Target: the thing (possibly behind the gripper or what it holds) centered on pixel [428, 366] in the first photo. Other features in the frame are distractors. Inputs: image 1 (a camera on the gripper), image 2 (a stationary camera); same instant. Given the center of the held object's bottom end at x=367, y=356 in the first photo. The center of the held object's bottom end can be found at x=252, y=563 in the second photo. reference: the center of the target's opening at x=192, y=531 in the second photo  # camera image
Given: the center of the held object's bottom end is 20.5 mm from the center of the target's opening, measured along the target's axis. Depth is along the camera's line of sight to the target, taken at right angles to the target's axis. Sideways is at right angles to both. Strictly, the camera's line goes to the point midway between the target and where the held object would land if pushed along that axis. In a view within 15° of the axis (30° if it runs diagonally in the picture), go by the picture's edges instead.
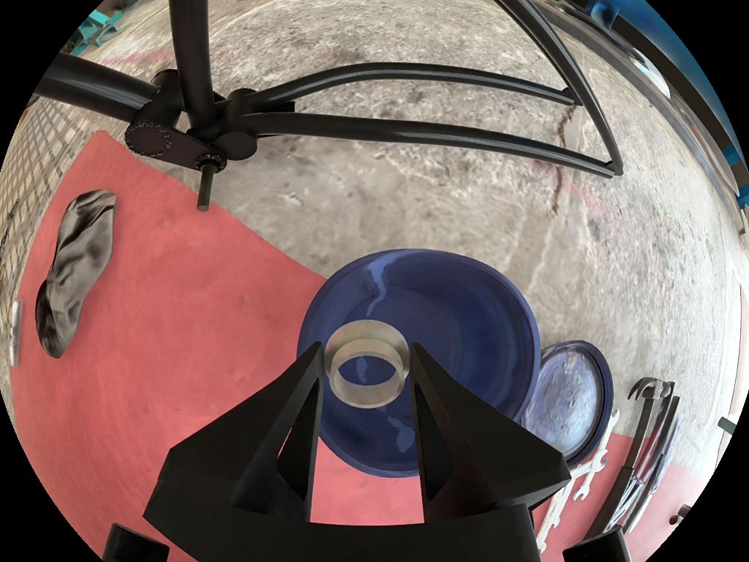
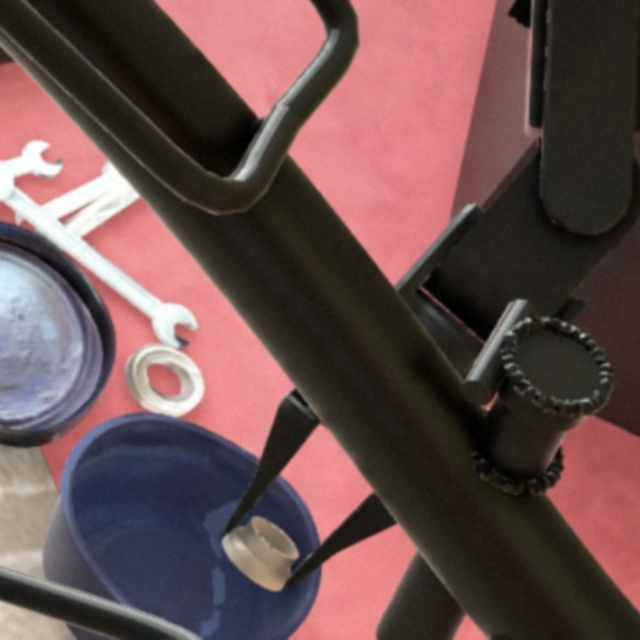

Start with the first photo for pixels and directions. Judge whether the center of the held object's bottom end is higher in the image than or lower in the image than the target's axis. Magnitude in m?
0.0076 m higher

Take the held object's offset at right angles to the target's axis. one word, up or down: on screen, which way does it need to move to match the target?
down

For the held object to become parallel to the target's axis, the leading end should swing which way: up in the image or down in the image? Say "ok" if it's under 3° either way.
down

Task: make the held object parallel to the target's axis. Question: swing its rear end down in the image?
no

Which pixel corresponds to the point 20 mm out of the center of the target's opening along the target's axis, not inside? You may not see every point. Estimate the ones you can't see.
x=438, y=371

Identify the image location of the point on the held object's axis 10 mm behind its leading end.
x=367, y=370

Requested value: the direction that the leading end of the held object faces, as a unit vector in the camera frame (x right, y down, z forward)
[-0.02, -0.32, 0.95]

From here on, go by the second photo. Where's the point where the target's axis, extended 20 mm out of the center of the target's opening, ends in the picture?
x=208, y=511

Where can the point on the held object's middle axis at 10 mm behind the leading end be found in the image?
x=264, y=549

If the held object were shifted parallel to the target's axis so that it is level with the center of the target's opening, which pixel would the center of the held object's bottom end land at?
x=235, y=584

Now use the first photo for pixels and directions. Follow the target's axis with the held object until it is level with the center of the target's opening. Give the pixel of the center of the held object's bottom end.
x=366, y=353

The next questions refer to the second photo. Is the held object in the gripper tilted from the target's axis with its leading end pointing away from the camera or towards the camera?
towards

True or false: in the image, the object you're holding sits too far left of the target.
False

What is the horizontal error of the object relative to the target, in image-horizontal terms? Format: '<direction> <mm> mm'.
right 33.0 mm
